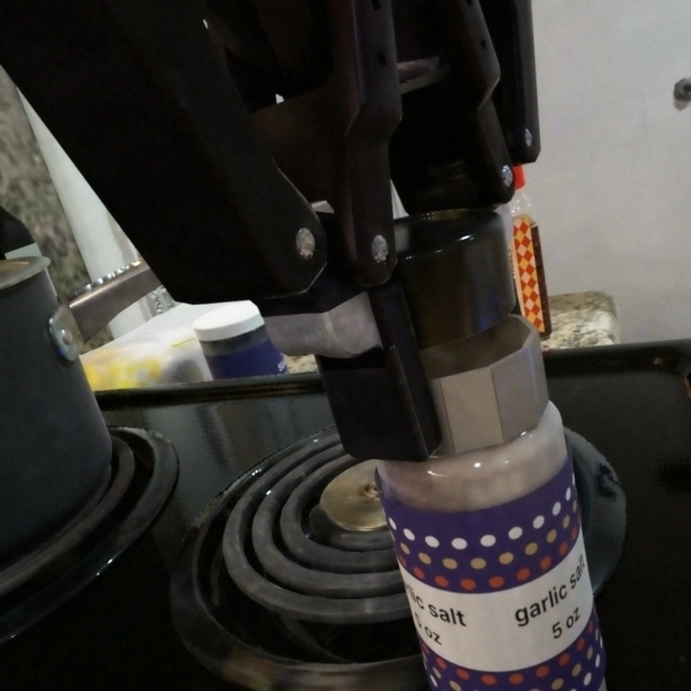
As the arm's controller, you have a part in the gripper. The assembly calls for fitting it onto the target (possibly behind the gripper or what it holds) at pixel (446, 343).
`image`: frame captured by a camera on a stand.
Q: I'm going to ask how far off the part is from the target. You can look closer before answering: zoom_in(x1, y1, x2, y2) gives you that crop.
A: zoom_in(280, 150, 650, 520)
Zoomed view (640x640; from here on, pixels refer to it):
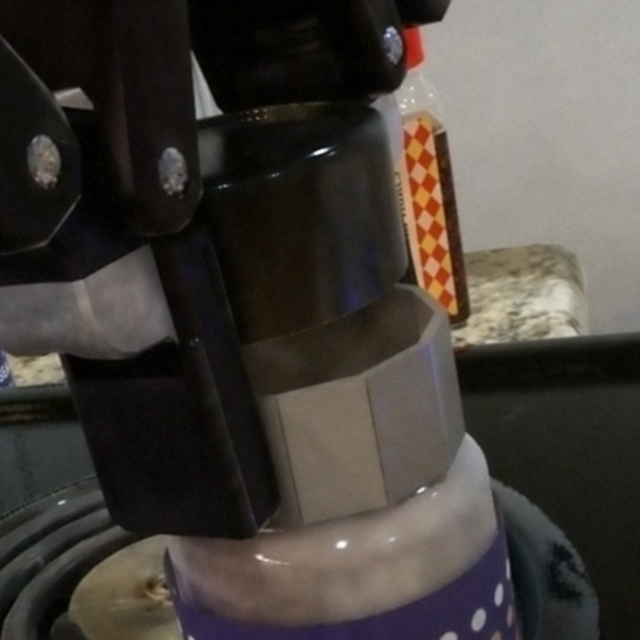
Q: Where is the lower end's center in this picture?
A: (236, 295)
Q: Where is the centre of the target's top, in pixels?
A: (288, 334)
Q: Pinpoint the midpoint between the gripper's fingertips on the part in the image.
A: (289, 444)
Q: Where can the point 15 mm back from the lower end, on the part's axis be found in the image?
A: (214, 187)
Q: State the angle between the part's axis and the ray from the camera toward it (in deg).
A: 71
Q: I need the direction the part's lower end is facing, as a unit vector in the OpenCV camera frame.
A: [0.23, 0.91, 0.34]
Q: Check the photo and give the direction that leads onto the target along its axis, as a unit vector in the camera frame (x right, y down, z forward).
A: [0.24, 0.91, 0.33]
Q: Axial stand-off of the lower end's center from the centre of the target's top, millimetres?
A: 4.5 mm
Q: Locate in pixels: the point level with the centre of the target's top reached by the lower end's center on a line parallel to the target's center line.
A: (243, 326)
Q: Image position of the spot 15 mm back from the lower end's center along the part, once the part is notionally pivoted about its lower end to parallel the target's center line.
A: (213, 187)
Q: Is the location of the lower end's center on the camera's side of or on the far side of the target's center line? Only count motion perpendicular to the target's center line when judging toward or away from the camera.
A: far side
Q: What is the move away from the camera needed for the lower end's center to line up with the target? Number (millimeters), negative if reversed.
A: -6.4
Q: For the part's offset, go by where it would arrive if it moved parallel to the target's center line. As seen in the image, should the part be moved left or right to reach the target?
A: Right
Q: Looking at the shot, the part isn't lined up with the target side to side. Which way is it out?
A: Left
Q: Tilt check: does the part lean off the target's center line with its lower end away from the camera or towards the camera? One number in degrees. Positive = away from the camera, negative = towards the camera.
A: 1
